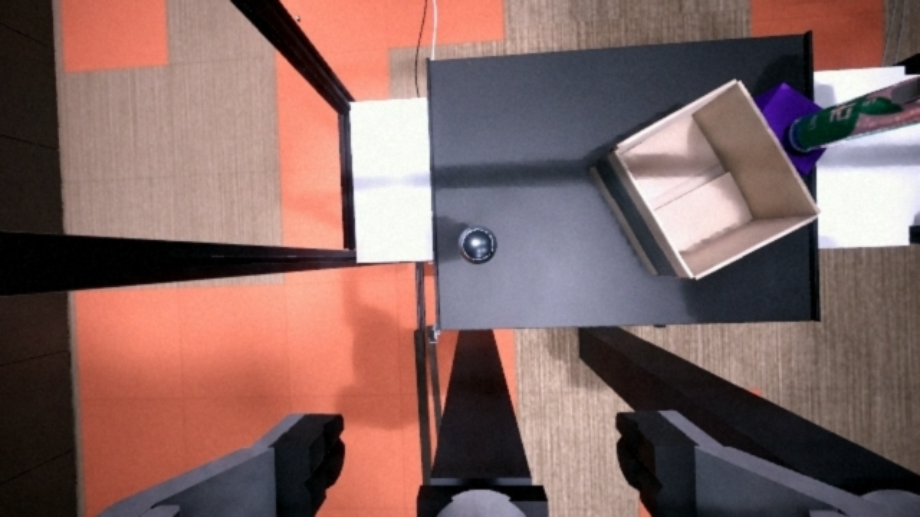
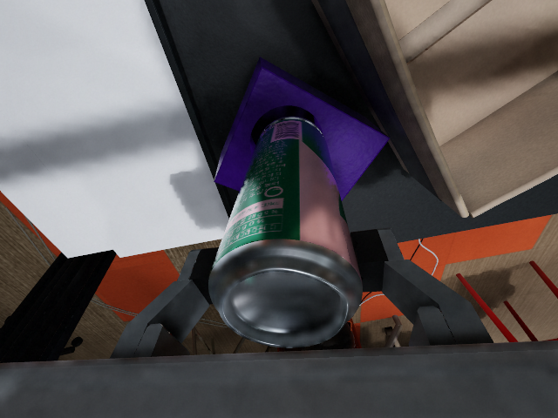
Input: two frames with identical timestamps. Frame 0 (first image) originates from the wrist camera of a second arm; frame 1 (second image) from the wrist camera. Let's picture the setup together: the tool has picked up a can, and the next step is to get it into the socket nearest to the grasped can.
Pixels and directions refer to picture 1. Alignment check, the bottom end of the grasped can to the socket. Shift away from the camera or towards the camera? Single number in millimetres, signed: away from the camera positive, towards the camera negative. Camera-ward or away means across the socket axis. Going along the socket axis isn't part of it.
1
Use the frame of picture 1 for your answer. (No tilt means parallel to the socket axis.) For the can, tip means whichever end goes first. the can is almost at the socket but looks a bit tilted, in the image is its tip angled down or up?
its tip is angled up.
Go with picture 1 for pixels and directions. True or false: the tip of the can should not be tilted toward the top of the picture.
True
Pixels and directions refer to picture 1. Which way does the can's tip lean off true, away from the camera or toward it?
Toward
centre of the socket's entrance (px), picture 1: (801, 138)
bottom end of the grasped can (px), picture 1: (804, 134)
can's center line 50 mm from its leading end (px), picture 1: (854, 119)
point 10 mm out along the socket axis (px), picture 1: (809, 135)
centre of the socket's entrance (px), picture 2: (286, 143)
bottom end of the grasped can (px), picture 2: (291, 151)
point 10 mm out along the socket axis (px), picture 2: (288, 149)
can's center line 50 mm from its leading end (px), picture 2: (289, 184)
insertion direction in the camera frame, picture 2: [-0.08, -0.59, 0.80]
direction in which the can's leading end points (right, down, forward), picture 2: [0.06, -0.57, 0.82]
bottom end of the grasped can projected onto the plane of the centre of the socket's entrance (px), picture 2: (290, 148)
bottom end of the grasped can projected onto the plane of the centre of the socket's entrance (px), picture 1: (799, 135)
